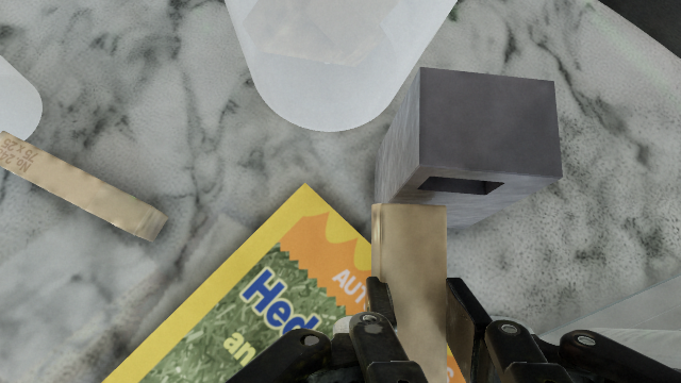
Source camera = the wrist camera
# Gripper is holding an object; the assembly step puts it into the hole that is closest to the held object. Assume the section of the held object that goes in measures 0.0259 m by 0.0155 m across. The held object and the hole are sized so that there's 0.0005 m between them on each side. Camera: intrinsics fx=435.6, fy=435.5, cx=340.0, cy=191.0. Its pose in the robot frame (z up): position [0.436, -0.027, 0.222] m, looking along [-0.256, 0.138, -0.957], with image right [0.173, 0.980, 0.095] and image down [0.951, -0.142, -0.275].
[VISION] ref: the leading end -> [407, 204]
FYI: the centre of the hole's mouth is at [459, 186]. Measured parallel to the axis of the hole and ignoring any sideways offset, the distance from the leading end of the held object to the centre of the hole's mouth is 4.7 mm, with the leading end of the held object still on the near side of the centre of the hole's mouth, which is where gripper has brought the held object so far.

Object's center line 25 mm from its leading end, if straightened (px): [406, 270]
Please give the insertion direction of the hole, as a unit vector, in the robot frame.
[-0.97, 0.23, 0.00]
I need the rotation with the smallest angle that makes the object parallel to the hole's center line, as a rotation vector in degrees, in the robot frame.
[-3, -13, -3]
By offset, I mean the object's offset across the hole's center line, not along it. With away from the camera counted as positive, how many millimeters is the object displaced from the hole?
8.4 mm
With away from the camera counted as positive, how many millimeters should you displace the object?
-8.4 mm
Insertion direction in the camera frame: [0.06, -0.96, 0.28]
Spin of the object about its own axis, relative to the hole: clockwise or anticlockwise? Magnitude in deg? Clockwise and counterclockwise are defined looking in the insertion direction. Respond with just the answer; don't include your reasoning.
4° clockwise
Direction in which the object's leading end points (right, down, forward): [0.02, -1.00, 0.05]
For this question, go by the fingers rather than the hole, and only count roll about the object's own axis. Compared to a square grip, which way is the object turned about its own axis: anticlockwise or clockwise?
Clockwise
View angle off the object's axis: 89°
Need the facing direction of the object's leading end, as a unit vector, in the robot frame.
[-0.96, 0.17, 0.23]
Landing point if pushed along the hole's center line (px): [408, 192]
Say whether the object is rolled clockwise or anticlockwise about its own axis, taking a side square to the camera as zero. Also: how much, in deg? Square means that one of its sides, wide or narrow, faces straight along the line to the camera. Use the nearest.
17° clockwise
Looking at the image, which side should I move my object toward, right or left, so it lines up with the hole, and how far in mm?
Right, 18.8 mm
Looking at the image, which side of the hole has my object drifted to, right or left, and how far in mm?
Left, 18.8 mm
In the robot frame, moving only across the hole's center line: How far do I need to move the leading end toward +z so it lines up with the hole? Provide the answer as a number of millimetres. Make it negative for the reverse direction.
13.5
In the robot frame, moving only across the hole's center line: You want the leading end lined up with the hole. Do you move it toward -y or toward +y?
+y
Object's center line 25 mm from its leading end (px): [406, 270]
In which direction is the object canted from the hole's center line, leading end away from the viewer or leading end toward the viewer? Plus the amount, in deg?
14° toward
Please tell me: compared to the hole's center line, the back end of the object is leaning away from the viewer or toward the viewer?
Away
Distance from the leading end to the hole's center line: 20.6 mm
